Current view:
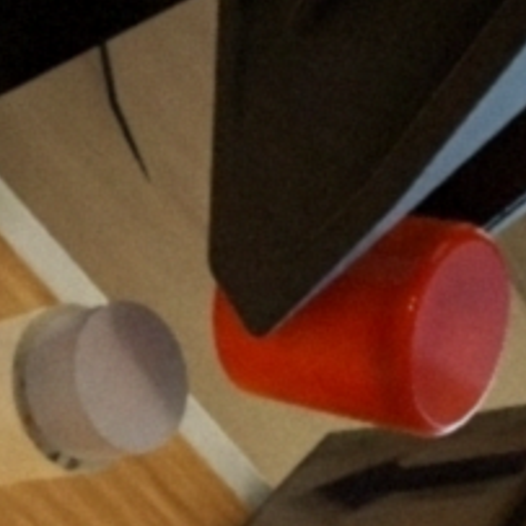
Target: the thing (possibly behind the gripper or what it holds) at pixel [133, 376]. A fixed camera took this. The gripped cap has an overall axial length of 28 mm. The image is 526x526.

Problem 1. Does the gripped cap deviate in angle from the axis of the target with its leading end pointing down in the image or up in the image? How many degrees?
Up, 20 degrees
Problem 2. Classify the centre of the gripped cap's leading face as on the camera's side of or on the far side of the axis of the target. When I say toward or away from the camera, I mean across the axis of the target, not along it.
Far side
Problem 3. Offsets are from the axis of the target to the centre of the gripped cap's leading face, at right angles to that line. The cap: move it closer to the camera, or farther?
Closer
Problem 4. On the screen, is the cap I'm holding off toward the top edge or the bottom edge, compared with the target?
top
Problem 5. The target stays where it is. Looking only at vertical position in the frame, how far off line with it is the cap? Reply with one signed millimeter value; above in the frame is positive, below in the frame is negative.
+5.9 mm
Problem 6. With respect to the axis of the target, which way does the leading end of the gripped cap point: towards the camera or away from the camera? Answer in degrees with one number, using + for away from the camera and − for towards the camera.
-1
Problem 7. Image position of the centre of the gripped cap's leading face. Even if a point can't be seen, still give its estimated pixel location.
x=275, y=299
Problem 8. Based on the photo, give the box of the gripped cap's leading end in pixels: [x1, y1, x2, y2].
[211, 200, 332, 395]
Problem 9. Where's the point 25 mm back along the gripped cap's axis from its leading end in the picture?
x=440, y=329
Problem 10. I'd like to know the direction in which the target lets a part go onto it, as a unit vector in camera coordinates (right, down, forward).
[-0.64, 0.15, 0.75]
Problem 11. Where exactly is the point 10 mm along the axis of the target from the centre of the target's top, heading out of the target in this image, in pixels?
x=183, y=365
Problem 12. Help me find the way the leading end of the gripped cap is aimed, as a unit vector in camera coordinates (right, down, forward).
[-0.69, -0.19, 0.70]
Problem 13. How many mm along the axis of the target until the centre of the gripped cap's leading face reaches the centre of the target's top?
18.7 mm
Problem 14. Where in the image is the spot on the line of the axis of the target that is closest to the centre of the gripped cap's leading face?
x=231, y=354
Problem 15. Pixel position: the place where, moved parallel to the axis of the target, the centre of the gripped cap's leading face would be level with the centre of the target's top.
x=177, y=323
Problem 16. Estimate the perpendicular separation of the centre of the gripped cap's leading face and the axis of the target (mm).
12.7 mm
